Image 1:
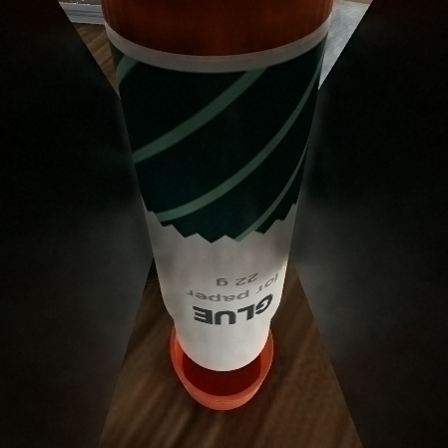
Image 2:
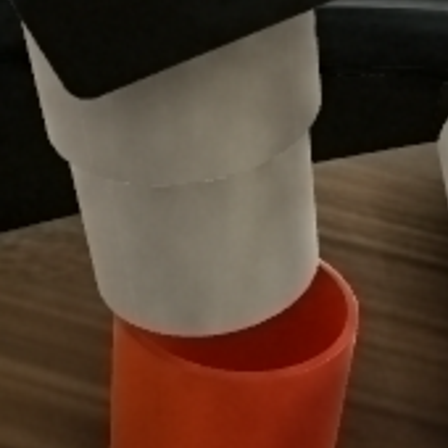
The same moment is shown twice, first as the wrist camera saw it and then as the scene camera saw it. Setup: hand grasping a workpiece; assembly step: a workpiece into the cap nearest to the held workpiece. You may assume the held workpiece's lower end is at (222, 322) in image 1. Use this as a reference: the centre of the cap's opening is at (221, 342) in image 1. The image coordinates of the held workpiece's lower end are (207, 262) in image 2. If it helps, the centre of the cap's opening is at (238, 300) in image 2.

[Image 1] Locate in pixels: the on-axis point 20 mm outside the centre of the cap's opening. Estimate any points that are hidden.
(221, 321)

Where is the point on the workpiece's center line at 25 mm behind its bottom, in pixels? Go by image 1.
(221, 266)

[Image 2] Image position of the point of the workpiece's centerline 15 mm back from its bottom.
(189, 143)

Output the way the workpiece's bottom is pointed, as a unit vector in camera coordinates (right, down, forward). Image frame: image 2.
[0.06, 0.76, 0.65]

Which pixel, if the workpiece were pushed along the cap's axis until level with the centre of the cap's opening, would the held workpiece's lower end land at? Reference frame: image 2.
(204, 301)

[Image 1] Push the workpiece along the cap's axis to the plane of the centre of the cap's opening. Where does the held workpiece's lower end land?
(222, 327)

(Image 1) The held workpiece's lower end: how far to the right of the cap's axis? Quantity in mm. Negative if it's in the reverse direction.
0.2

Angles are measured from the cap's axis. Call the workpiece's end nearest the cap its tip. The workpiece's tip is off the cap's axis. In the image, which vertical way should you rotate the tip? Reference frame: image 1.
Up

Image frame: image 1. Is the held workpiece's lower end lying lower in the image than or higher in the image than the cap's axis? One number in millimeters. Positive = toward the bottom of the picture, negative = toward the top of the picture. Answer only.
-3.7

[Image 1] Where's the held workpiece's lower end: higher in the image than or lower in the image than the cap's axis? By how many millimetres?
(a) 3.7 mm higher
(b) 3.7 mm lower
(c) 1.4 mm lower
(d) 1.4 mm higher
a
